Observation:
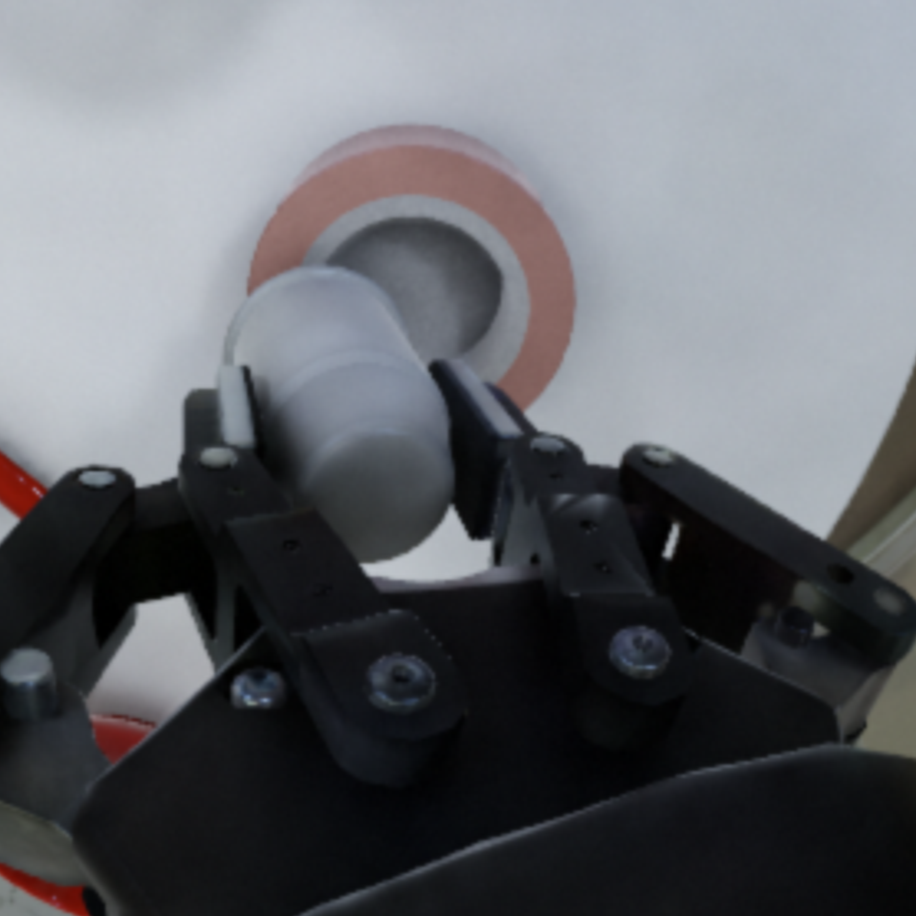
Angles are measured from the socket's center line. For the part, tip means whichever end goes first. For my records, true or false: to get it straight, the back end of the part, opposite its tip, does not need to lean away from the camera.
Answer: False
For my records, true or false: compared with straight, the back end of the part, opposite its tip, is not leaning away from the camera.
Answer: True
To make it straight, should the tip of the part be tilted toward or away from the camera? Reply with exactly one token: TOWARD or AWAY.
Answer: TOWARD
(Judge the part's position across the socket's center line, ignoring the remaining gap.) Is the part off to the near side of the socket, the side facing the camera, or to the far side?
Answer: far
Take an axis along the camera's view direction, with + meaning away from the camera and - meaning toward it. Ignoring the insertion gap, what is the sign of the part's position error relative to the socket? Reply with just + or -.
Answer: +
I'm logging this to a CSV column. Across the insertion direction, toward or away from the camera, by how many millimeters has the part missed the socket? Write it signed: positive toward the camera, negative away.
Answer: -11.5
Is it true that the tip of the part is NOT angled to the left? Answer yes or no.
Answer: no
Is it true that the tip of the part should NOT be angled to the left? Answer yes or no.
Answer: yes
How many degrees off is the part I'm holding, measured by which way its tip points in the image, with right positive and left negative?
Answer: -15°
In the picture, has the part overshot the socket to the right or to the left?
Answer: It has overshot to the left.
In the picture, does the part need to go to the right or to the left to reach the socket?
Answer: It needs to go to the right.
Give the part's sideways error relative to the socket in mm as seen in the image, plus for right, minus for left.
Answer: -22.0 mm
